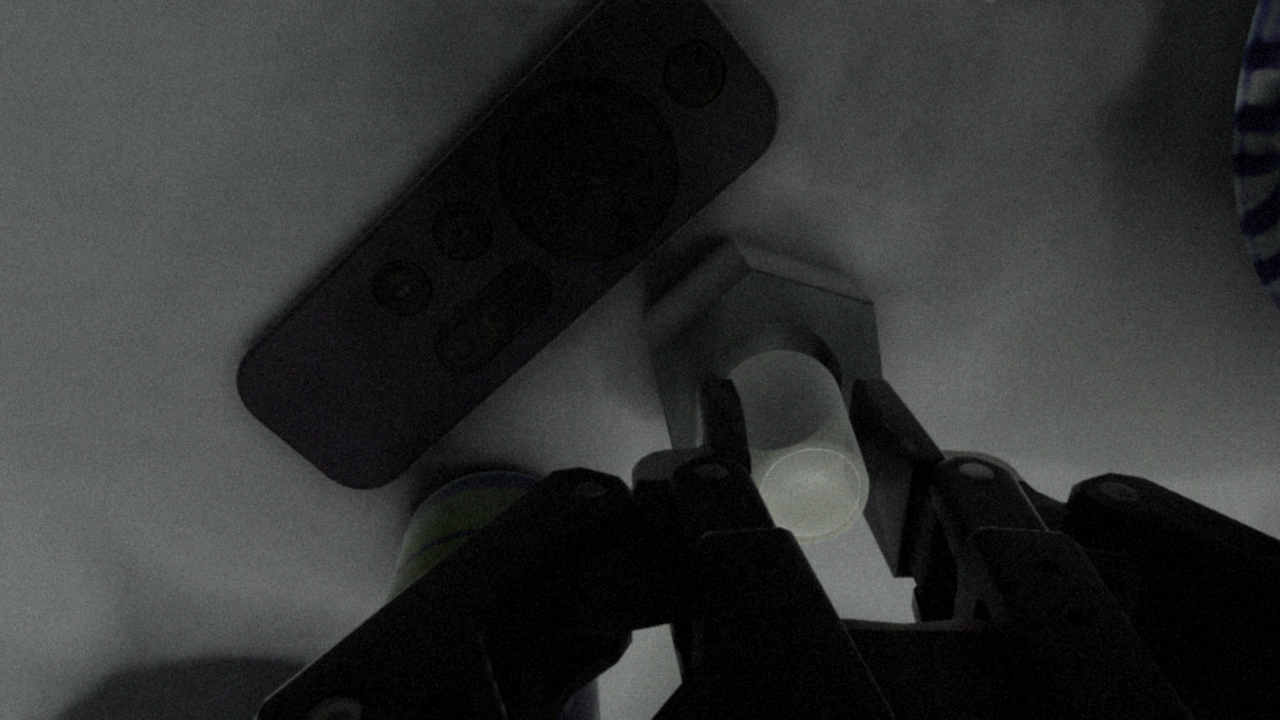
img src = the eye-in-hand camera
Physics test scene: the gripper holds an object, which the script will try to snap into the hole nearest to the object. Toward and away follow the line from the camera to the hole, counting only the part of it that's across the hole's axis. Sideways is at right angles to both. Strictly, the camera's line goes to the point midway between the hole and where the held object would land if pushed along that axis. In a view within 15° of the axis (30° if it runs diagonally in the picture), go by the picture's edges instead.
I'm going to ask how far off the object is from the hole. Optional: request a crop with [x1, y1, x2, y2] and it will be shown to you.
[600, 260, 900, 560]
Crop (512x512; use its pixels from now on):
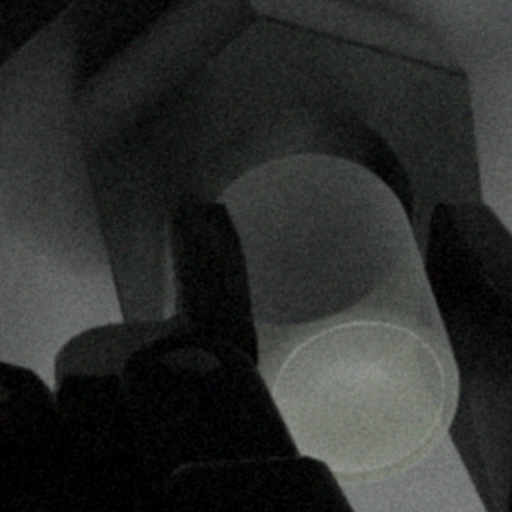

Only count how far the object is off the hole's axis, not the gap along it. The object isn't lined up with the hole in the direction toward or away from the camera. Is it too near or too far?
Too far

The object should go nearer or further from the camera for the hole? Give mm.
Nearer, 2 mm.

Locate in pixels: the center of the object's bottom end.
(303, 250)

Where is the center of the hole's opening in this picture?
(294, 220)

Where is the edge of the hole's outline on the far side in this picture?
(340, 312)

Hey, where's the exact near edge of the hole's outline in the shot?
(245, 122)

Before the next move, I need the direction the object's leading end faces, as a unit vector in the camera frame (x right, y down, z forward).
[0.00, -0.39, 0.92]

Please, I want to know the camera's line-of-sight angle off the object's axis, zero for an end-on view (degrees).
28 deg

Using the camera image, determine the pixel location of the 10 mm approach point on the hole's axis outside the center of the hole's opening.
(312, 254)

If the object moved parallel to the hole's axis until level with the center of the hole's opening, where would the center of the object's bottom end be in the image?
(296, 234)
